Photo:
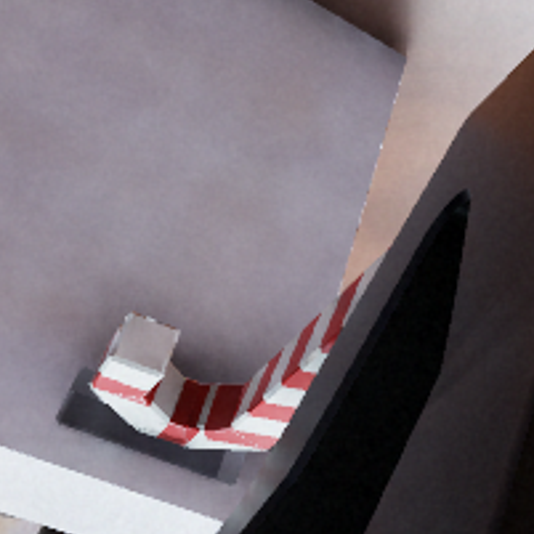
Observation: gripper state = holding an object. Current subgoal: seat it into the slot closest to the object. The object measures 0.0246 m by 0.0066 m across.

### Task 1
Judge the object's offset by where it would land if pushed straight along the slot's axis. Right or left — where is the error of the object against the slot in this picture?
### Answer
Right

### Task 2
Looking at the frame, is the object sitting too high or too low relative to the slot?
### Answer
Too high

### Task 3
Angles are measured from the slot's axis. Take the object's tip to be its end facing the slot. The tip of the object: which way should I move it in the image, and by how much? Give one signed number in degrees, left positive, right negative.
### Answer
3°

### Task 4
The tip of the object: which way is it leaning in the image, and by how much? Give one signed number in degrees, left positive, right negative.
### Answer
-3°

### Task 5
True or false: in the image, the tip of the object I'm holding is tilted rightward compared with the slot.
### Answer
True

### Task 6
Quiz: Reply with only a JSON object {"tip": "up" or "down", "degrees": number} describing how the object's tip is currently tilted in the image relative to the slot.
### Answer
{"tip": "down", "degrees": 3}
